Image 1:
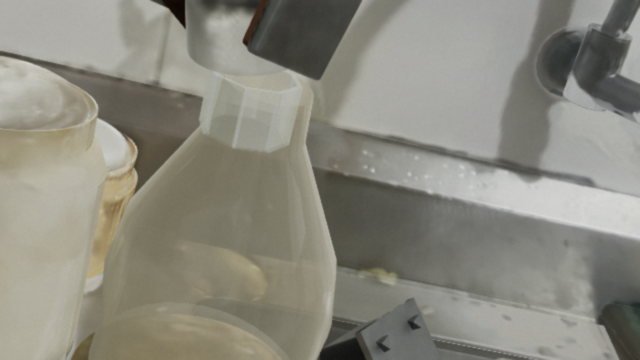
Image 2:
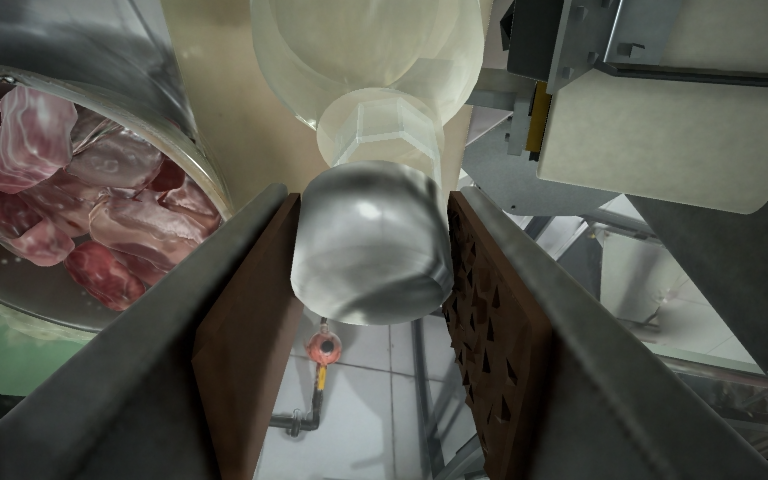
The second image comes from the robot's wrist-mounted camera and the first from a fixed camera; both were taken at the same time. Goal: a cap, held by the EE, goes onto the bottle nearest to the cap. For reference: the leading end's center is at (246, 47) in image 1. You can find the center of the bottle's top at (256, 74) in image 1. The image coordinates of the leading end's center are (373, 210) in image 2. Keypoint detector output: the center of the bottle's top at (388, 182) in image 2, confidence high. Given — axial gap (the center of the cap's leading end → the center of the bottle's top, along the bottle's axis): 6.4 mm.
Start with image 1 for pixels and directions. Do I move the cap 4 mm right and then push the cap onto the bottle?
No. Swing the cap's tail end 10.7 degrees right and 10.9 degrees away from the camera, pivoting on its leading end. Then make that move, and slide it straight on.
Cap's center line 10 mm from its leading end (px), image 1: (246, 10)
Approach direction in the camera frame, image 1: [-0.24, 0.88, 0.40]
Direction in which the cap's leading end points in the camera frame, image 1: [-0.05, 0.81, 0.58]
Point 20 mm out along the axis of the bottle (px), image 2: (391, 245)
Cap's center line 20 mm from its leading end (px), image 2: (372, 298)
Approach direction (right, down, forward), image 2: [-0.02, -0.67, 0.75]
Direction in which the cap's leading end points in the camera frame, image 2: [0.00, -0.84, 0.55]
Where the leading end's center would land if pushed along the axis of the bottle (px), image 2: (373, 193)
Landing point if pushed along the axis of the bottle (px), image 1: (241, 70)
